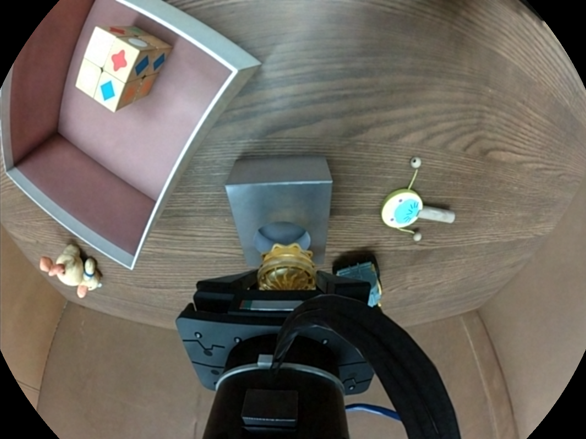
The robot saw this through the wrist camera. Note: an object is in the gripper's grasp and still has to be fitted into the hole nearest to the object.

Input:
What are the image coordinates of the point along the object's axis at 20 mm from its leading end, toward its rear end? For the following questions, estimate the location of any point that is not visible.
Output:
(287, 279)

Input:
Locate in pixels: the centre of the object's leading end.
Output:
(287, 262)

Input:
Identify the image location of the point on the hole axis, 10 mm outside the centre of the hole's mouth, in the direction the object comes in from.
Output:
(281, 250)

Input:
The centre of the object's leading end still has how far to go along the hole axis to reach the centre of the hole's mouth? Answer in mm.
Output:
16.0 mm

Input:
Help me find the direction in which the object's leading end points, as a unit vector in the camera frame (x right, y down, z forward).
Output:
[-0.01, -0.60, 0.80]

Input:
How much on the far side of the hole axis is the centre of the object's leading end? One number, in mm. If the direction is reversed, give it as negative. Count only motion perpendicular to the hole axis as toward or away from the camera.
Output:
9.7

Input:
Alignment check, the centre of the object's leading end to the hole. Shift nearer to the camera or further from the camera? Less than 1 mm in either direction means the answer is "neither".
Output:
Nearer

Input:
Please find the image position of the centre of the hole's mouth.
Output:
(281, 242)

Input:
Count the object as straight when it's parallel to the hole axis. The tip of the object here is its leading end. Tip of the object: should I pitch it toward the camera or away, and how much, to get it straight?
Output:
Toward, 5°

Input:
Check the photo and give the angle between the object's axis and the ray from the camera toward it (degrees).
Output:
48

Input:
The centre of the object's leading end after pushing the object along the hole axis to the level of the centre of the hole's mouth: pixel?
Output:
(287, 249)

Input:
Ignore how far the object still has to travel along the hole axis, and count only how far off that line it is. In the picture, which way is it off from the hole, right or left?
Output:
right
